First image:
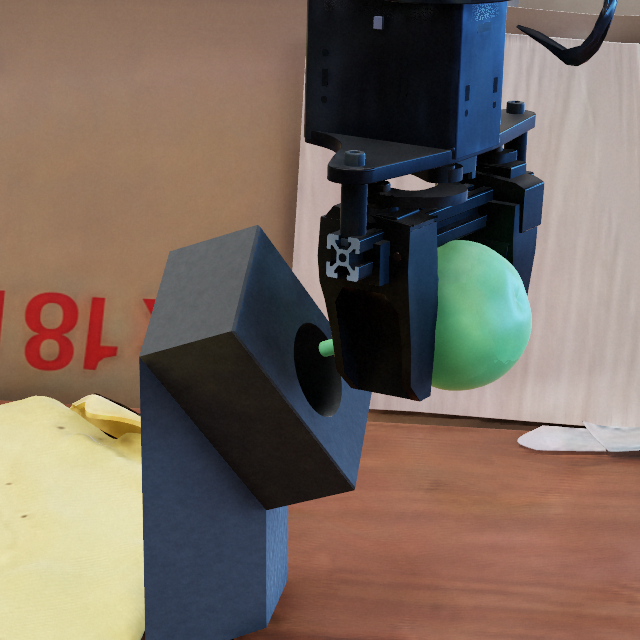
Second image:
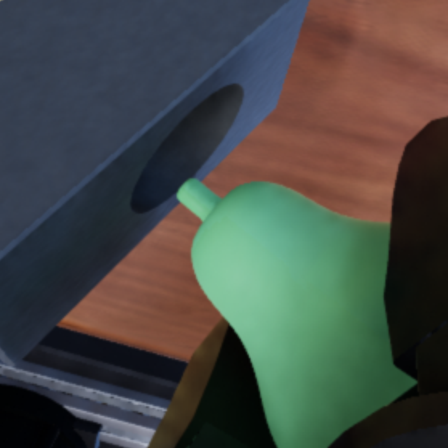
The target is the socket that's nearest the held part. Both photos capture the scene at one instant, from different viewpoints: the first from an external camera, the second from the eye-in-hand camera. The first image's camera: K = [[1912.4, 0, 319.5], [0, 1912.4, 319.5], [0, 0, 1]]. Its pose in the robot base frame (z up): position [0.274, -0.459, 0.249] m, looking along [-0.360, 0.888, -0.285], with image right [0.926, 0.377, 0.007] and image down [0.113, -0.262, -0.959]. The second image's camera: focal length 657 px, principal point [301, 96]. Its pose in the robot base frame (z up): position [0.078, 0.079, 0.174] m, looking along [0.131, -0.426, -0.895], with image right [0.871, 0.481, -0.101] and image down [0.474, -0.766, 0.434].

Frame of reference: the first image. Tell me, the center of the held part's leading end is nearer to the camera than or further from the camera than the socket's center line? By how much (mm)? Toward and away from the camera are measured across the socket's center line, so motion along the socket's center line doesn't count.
nearer, 3.2 mm

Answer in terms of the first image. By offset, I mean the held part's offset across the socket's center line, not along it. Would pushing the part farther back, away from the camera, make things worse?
No

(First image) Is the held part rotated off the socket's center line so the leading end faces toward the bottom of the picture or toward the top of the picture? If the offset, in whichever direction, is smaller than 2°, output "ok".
ok
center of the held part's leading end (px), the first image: [321, 349]
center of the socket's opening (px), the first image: [318, 369]
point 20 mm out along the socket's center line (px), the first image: [380, 353]
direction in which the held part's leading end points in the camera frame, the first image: [-0.87, 0.23, 0.44]
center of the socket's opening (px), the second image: [190, 149]
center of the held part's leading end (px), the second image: [183, 186]
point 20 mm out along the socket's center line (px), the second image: [282, 225]
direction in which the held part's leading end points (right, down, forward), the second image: [-0.78, -0.60, 0.19]
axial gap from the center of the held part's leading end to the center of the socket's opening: 4.1 mm
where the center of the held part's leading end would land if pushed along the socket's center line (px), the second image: [164, 170]
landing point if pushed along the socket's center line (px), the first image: [308, 353]
